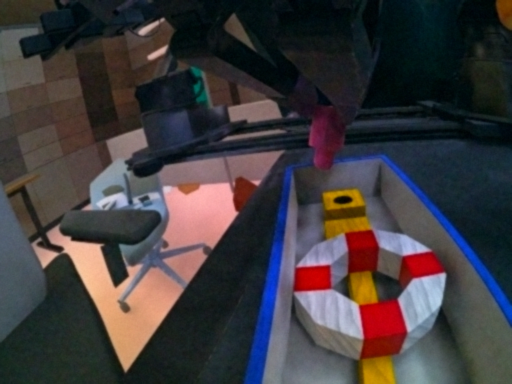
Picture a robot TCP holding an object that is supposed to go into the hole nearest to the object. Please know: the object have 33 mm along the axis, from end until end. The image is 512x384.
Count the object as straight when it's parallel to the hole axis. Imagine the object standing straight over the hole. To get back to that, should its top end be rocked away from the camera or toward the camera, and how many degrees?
Toward the camera, 8 degrees.

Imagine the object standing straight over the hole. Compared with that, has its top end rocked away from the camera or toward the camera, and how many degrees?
Away from the camera, 8 degrees.

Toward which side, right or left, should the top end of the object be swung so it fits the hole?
left

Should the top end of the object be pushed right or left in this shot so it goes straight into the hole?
Left.
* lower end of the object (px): [322, 168]
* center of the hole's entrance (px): [342, 198]
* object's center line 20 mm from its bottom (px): [328, 131]
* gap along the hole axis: 19 mm
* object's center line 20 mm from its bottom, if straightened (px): [318, 131]
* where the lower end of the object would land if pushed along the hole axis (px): [325, 200]
